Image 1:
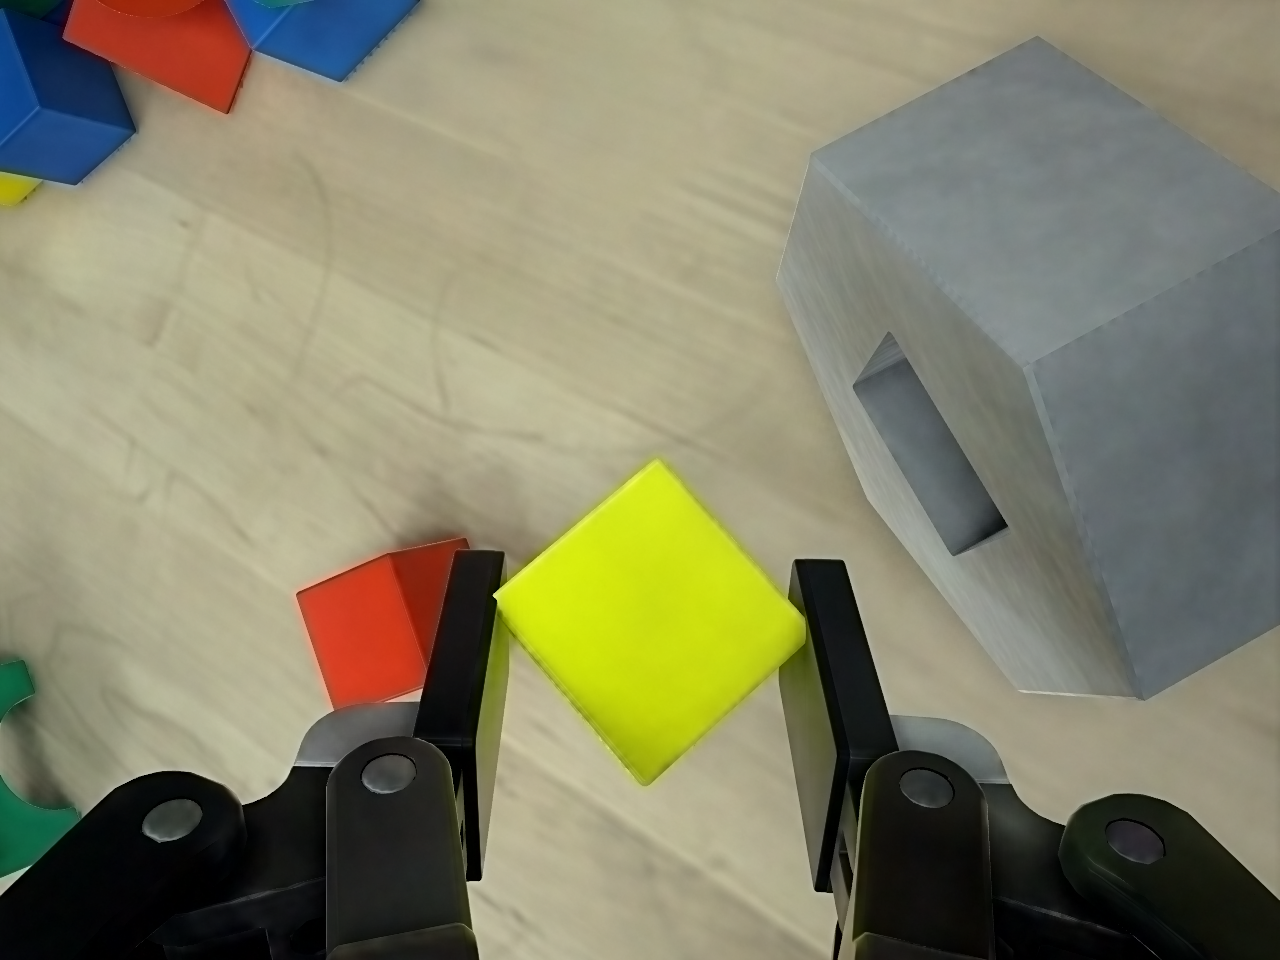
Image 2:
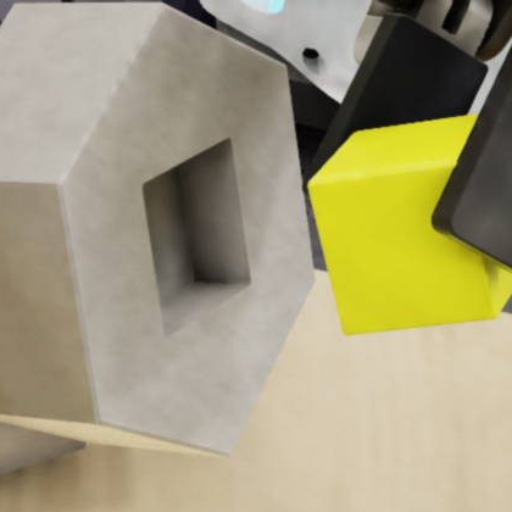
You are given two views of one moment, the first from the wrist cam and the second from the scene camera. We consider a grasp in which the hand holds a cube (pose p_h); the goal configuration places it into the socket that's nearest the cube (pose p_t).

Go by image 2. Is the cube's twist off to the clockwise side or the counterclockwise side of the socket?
counterclockwise

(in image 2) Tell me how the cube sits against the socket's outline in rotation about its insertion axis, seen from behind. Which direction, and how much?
Counterclockwise, 2 degrees

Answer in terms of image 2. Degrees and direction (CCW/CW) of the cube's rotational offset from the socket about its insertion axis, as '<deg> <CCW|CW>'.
2 CCW

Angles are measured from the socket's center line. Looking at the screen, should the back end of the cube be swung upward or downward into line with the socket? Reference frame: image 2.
downward

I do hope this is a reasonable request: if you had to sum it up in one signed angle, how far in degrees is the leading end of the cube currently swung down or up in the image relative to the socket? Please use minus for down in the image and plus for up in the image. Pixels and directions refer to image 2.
-9°

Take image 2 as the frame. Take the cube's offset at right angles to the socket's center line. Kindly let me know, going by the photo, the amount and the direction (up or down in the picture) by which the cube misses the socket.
Up, 2.1 mm

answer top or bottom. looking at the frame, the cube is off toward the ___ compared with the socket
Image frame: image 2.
top

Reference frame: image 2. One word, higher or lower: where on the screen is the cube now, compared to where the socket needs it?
higher

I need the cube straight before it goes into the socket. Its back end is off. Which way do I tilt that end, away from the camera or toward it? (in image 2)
Toward the camera.
